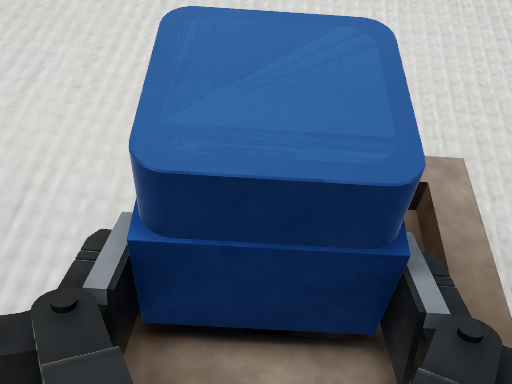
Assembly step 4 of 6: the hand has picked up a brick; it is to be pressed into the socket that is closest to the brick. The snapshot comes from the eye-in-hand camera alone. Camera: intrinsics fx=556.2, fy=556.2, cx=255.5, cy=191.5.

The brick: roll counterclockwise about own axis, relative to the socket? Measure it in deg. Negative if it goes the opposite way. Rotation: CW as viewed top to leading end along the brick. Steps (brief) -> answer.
Across its leading end, its midline runs from (159, 229) to (364, 241)
Matched to the socket, that would run from (159, 229) to (364, 242)
So it's rolled about 0°
Answer: 0

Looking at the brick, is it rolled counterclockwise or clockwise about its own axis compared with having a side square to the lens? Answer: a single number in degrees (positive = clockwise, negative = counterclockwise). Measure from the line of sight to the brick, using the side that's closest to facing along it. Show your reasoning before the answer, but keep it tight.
Across its leading end, its midline runs from (159, 229) to (364, 241)
Square to the camera, that would run from (160, 224) to (364, 246)
So it's rolled about 4° counterclockwise
Answer: -4

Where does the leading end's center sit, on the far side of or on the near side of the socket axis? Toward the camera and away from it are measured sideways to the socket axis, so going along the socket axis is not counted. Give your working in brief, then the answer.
Leading end at (262, 235), socket at (346, 248)
Gap along the axis ≈ 7.9 mm
Pushed straight in, it lands at (260, 250)
Its miss has a component of 20.4 px to the near side
Scale that way ≈ 2.52 px/mm
Offset = 20.4 / 2.52 = 8.1 mm
Answer: Near side

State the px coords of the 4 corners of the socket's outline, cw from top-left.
(251, 170), (428, 182), (466, 346), (242, 333)

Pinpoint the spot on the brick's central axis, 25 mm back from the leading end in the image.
(268, 180)

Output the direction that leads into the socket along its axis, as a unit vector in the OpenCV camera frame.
[-0.06, 0.66, 0.75]

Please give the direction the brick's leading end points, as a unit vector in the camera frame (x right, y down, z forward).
[-0.06, 0.66, 0.75]

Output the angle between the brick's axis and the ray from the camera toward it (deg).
37

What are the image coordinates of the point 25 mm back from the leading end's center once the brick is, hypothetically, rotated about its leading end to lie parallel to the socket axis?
(268, 180)
